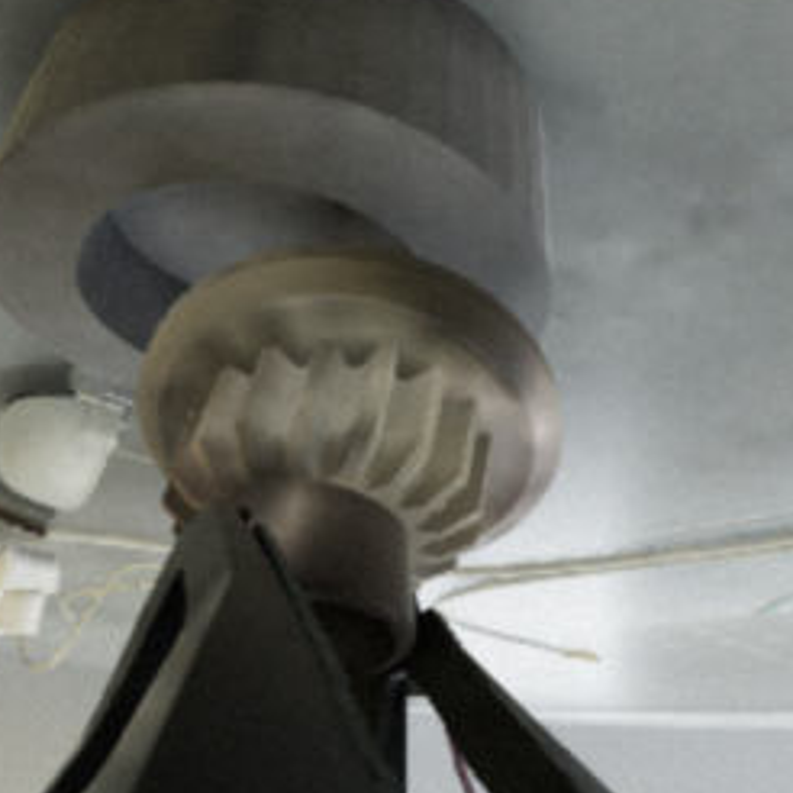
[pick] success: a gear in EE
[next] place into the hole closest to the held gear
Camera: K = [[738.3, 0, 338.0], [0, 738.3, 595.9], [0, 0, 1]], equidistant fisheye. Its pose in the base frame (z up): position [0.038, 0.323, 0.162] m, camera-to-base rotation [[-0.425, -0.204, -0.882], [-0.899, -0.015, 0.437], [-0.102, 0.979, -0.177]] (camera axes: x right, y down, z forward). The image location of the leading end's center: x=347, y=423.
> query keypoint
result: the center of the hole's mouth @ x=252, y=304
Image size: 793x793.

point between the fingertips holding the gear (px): x=307, y=579
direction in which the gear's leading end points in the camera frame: [0.14, -0.85, 0.50]
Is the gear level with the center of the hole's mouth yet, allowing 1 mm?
no
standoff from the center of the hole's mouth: 33.5 mm
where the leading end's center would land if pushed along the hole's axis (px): x=363, y=278
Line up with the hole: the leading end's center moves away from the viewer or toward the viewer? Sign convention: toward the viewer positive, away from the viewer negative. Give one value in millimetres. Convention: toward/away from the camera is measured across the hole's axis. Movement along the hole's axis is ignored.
-16.5
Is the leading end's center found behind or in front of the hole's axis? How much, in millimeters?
in front, 16.5 mm
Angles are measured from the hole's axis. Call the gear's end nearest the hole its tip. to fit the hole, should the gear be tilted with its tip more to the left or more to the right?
left
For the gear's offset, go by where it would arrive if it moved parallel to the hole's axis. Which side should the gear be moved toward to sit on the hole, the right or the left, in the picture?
left
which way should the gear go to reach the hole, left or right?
left
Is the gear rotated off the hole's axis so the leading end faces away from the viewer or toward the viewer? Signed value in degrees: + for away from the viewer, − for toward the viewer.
20
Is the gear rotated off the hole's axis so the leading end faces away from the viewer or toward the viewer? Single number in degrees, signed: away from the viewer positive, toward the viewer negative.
20
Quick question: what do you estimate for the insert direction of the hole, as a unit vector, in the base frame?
[0.00, 0.00, -1.00]
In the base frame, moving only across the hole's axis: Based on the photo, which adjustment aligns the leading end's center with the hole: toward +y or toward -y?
+y
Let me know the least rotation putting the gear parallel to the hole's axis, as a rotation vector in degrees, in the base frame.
[-6, -19, 0]
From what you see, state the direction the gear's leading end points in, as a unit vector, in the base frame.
[-0.33, 0.11, -0.94]
